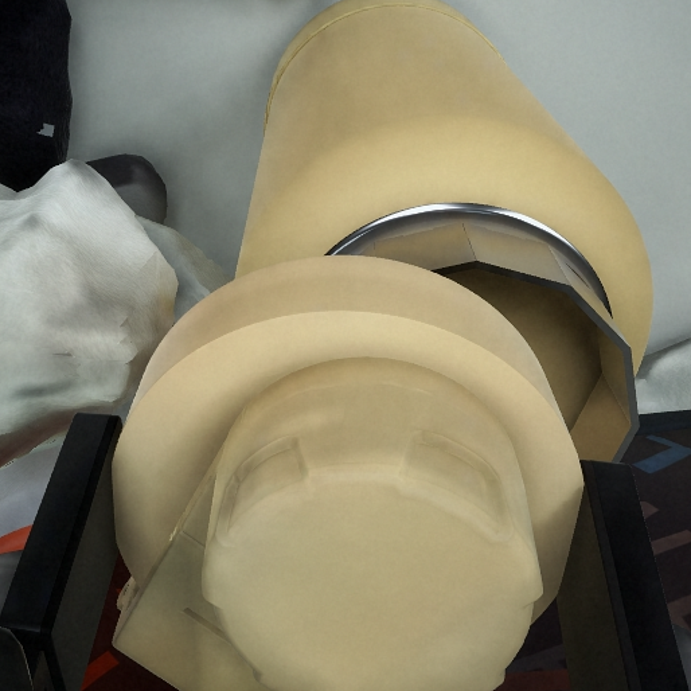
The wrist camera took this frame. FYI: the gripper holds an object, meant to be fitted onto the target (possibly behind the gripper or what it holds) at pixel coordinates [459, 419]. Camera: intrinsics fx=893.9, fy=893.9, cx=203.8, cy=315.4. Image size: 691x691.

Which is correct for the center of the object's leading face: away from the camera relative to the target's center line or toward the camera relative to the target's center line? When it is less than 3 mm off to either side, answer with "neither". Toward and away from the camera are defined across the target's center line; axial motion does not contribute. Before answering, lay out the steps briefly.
Leading end at (337, 445), target at (459, 419)
Gap along the axis ≈ 17.0 mm
Pushed straight on, it lands at (336, 392)
Its miss has a component of 40.0 px toward the camera
Scale that way ≈ 4.63 px/mm
Offset = 40.0 / 4.63 = 8.6 mm
Answer: toward
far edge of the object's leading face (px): (364, 602)
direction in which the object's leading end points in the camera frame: [0.14, -0.45, 0.89]
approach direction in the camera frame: [0.12, -0.45, 0.89]
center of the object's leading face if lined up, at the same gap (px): (472, 475)
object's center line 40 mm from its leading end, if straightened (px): (341, 626)
